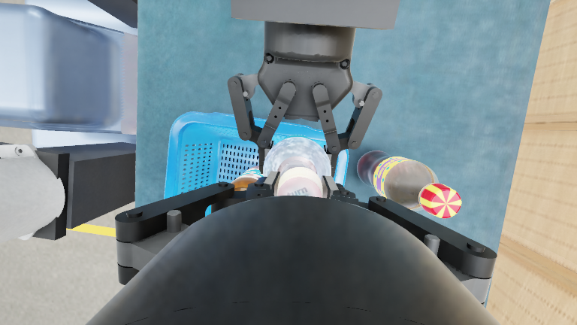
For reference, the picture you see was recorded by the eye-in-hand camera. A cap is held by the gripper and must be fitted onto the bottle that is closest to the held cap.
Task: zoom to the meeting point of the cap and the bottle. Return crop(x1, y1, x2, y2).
crop(250, 140, 350, 240)
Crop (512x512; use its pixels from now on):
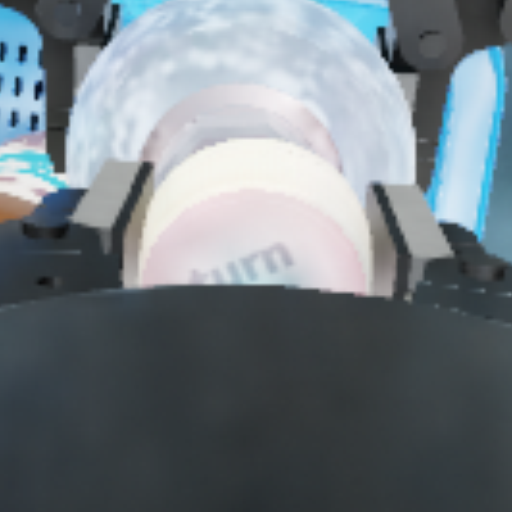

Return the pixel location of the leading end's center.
(255, 246)

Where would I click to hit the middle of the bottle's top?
(239, 210)

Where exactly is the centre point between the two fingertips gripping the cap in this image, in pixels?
(254, 254)

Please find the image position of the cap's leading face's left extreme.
(141, 244)

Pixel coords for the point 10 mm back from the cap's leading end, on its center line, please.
(254, 275)

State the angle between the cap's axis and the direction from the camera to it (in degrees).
22

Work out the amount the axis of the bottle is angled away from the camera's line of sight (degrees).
11

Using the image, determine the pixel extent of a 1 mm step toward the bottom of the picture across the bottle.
7.0

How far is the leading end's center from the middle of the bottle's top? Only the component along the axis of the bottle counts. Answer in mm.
Hard to tell from nearly end-on: roughly 0 to 9 mm. A look from the side would help.

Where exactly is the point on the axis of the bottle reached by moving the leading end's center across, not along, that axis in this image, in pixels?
(239, 217)

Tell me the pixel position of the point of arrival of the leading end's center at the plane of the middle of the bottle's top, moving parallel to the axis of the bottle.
(254, 238)

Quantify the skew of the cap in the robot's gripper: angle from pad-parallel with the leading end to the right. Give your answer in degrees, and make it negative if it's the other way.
0

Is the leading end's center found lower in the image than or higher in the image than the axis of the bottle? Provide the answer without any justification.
Lower

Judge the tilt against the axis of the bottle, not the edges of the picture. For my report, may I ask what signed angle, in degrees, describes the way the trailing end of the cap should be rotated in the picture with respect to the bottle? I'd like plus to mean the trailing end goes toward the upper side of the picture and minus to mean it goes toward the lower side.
+9°

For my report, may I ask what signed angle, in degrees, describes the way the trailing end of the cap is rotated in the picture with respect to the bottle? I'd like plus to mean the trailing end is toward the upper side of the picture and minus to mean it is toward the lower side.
-9°

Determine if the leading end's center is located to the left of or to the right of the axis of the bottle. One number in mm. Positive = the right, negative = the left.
+2.2

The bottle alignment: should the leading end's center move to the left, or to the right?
Left

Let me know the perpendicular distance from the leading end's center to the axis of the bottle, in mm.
4.5
